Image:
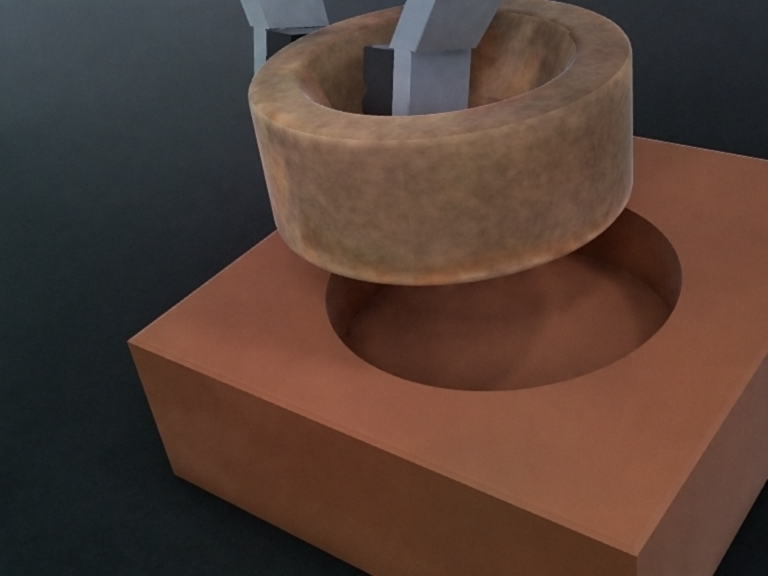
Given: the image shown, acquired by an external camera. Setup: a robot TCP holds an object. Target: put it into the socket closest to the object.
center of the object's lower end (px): (450, 192)
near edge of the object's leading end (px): (457, 287)
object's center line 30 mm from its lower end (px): (436, 62)
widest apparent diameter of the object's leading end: 358 px
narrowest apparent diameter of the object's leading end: 165 px
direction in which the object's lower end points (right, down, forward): [0.13, 0.84, 0.53]
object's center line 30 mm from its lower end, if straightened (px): (435, 64)
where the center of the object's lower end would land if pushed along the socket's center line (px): (459, 265)

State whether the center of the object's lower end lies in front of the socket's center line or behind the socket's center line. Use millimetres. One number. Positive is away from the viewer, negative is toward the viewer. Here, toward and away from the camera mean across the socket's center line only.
5.8

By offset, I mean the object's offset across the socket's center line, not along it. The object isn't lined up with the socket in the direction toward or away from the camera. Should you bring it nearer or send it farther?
Nearer

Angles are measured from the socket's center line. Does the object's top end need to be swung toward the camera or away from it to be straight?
The top end needs to be swung toward the camera.

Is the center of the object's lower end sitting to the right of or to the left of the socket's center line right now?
left

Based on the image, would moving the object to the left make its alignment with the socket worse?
Yes
